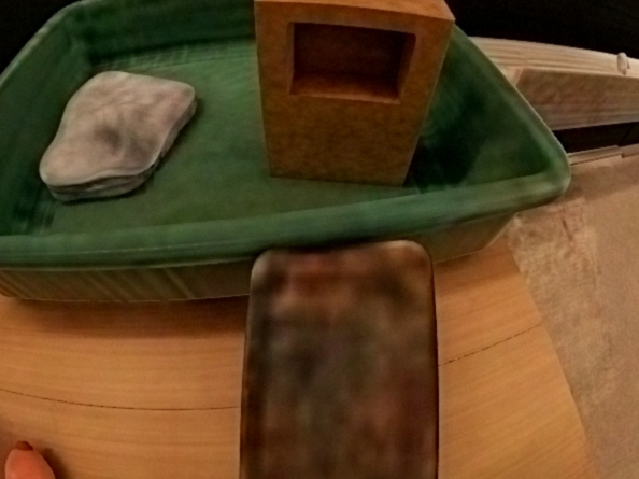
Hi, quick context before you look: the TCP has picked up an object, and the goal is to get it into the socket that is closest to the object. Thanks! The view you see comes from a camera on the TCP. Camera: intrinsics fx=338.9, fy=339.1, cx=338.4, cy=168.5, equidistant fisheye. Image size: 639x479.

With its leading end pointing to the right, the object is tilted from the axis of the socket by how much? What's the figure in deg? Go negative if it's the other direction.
-1

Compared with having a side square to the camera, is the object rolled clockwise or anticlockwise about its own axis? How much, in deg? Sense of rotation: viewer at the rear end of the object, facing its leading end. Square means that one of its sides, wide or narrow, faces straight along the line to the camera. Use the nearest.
11° anticlockwise

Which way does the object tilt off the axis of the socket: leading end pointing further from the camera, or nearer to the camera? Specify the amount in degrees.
7° nearer

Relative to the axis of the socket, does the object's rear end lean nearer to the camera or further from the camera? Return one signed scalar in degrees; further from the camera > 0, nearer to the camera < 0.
+7

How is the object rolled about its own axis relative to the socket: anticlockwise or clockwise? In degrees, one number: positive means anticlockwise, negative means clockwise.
+16

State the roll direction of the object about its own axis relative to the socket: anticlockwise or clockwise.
Anticlockwise

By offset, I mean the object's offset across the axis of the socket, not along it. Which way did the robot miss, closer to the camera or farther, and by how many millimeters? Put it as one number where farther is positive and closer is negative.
+21.4 mm

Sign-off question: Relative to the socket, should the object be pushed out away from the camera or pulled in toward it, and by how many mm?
In toward the camera, 21.4 mm

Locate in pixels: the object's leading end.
(348, 260)

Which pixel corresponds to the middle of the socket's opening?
(348, 65)

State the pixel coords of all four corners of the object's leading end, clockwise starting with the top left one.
(262, 244), (418, 234), (418, 270), (298, 277)

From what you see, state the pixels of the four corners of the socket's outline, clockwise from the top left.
(286, 21), (417, 34), (400, 104), (287, 94)

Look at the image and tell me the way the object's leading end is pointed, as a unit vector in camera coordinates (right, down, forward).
[0.02, -0.83, 0.56]

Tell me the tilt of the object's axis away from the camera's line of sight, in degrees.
72

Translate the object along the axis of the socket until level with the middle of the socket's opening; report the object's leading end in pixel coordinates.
(352, 104)
